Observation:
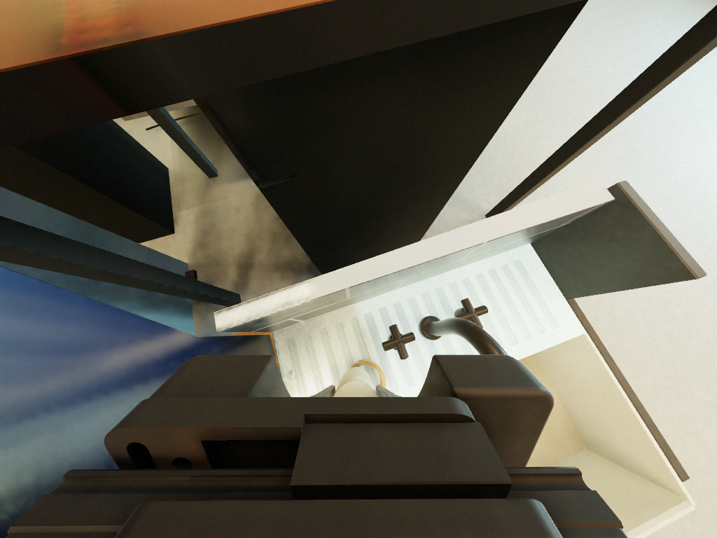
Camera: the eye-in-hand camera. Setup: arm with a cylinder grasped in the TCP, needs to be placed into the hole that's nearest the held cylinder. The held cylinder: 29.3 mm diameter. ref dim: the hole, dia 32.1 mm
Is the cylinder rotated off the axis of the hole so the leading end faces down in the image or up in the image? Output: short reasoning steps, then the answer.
Leading end at [355, 383]
50 mm back along its center line: [355, 394]
If it were straight, that would be at [355, 399]
The difference has a component of 4.6 px up in the image
At about 1.52 px/mm, that's 4.6 / 1.52 = 3.0 mm
Its tail end leans asin(3.0 / 50) = 3° that way, so its leading end points down in the image
=> down

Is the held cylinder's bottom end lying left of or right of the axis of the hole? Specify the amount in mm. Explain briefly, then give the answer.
Leading end at [355, 383], hole at [365, 383]
Gap along the axis ≈ 3.7 mm
Pushed straight in, it lands at [355, 382]
Its miss has a component of 9.7 px left
Scale that way ≈ 1.01 px/mm
Offset = 9.7 / 1.01 = 9.6 mm
=> 9.6 mm left

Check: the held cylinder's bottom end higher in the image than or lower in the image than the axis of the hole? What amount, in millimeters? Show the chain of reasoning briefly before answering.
Leading end at [355, 383], hole at [365, 383]
Gap along the axis ≈ 3.7 mm
Pushed straight in, it lands at [355, 382]
Its miss has a component of 0.8 px up in the image
Scale that way ≈ 1.12 px/mm
Offset = 0.8 / 1.12 = 0.7 mm
=> 0.7 mm higher

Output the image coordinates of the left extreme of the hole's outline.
[349, 383]

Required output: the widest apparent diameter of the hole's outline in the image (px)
36

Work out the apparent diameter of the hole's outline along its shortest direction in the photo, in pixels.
33

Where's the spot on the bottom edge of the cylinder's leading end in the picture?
[355, 400]

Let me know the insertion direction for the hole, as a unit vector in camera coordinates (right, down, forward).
[-0.01, 0.29, 0.96]

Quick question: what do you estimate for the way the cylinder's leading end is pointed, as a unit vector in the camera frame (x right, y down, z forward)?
[-0.01, 0.35, 0.94]
